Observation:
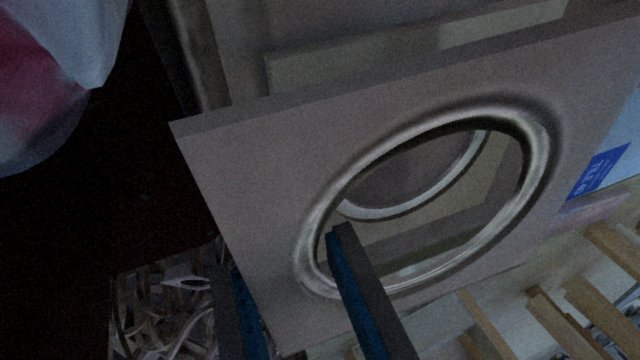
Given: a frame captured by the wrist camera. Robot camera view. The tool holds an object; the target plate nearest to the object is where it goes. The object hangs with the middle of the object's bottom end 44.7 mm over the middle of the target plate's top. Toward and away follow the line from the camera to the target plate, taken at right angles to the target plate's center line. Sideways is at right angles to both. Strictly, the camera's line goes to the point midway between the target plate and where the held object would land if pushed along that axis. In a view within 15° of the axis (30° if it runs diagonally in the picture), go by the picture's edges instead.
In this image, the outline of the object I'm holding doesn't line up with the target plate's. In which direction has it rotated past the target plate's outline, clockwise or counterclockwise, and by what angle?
Counterclockwise, 3°.
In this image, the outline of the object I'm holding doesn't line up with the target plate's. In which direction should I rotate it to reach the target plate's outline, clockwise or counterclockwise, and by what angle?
Clockwise, 3°.
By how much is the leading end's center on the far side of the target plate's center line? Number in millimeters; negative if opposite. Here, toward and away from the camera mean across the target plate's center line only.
-29
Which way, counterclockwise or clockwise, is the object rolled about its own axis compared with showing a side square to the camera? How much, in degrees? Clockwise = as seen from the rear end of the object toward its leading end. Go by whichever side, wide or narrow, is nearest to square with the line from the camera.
26° clockwise
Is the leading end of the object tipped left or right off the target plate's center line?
right
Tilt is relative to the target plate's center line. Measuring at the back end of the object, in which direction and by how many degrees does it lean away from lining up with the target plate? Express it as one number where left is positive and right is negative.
+2°
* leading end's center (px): (420, 218)
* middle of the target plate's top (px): (412, 155)
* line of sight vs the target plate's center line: 53°
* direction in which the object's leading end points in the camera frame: [-0.32, -0.67, 0.67]
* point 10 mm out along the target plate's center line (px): (424, 168)
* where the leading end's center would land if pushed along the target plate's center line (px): (363, 143)
